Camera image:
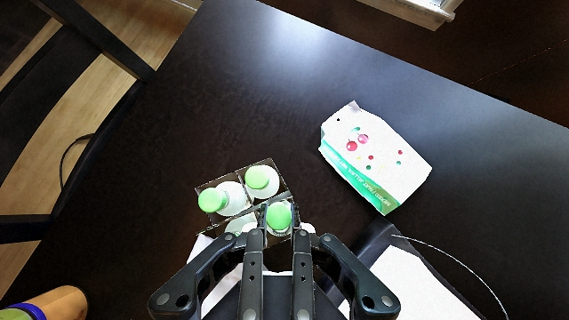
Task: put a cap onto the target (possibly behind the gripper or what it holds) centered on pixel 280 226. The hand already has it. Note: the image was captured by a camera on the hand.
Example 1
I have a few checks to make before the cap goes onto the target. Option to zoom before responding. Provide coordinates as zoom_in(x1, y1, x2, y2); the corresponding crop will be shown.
zoom_in(220, 160, 320, 260)
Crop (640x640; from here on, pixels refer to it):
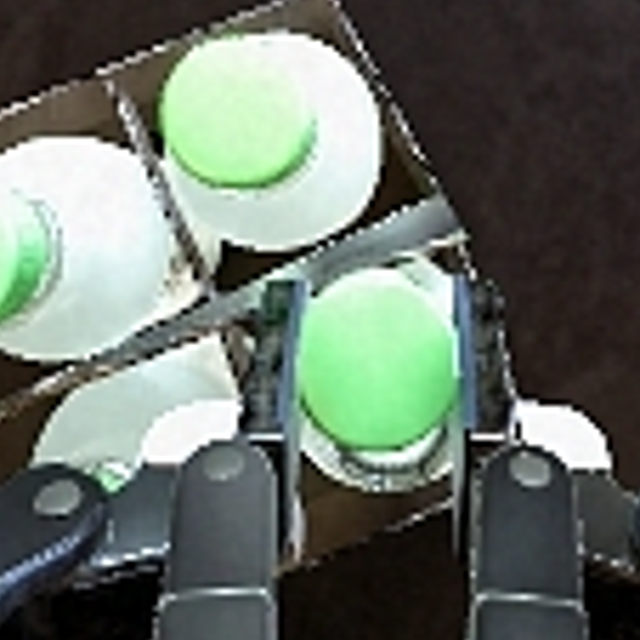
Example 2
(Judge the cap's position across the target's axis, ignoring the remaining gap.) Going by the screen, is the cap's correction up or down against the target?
The correction is down on the screen.
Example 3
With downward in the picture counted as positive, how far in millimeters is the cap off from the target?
-12 mm
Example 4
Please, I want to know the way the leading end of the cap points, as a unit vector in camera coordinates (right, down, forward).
[-0.03, 0.20, 0.98]
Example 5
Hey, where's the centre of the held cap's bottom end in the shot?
(377, 351)
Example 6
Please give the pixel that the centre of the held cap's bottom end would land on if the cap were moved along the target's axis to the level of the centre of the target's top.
(377, 348)
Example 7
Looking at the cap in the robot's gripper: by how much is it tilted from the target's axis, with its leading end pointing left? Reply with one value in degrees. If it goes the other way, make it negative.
0.0
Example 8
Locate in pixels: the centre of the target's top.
(390, 428)
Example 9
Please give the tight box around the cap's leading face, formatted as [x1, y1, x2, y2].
[297, 269, 456, 435]
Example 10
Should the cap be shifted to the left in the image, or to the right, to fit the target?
It should be shifted to the right.
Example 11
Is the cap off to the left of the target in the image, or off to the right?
It's off to the left.
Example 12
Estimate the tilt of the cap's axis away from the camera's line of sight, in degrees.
5.5°
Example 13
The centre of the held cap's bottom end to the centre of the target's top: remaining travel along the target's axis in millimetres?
Unclear from nearly end-on: probably 0 to 10 mm. A side view would settle it.
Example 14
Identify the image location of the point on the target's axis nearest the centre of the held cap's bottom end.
(391, 432)
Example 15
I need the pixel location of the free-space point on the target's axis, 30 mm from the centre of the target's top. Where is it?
(392, 468)
